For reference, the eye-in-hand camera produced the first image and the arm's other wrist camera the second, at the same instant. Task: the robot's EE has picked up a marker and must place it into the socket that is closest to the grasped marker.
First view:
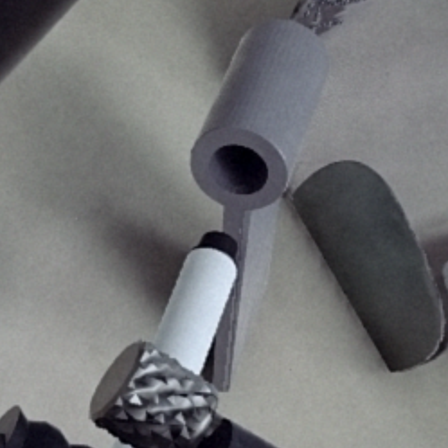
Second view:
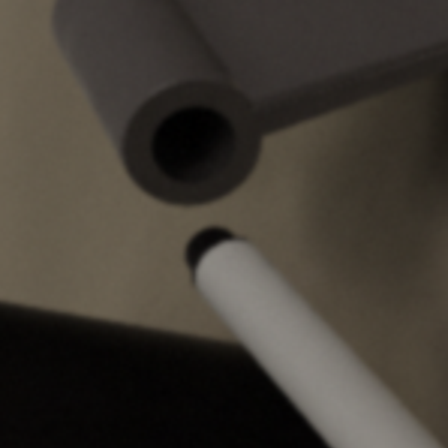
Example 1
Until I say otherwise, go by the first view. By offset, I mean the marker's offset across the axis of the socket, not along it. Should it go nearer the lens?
No
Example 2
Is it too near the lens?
Yes
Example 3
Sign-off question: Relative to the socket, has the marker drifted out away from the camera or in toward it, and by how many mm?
In toward the camera, 7 mm
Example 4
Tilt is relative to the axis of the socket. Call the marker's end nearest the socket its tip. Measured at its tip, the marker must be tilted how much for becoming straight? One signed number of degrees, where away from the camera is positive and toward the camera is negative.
+8°
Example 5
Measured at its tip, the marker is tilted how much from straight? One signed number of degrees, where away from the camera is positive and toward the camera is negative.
-8°
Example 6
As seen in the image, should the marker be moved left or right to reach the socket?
Left
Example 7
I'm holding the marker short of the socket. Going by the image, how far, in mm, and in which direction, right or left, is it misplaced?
2 mm, right
